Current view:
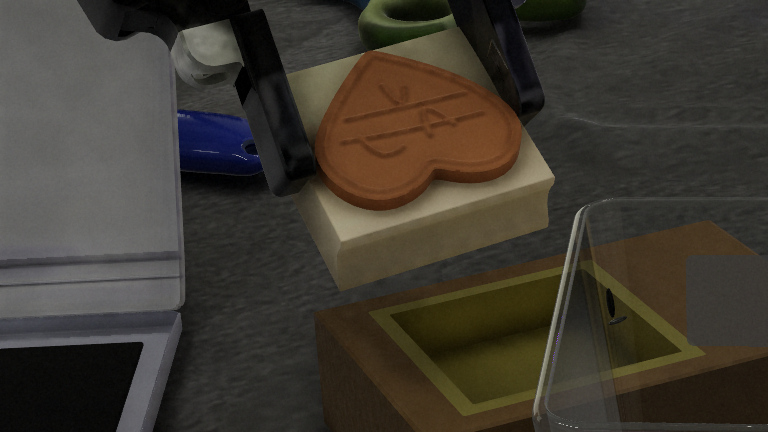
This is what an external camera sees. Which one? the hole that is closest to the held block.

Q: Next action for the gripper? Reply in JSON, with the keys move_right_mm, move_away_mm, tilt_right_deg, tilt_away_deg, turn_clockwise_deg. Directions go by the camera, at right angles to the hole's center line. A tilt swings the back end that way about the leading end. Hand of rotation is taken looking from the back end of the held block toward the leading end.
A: {"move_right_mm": 27.9, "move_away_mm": -6.6, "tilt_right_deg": -6, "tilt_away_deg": 27, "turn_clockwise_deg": 1}

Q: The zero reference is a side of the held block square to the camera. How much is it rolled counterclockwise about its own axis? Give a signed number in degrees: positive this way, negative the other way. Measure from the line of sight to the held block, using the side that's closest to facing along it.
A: 26
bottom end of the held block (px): (401, 179)
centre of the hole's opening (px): (531, 332)
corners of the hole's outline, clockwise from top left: (389, 314), (583, 268), (682, 351), (473, 404)
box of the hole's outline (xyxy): [389, 268, 682, 404]
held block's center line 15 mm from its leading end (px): (403, 136)
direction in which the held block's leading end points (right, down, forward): [-0.03, 0.64, 0.77]

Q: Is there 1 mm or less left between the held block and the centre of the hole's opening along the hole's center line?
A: no
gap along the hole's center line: 38.1 mm
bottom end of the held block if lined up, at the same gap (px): (523, 182)
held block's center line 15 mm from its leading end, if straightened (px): (396, 119)
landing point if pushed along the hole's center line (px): (412, 327)
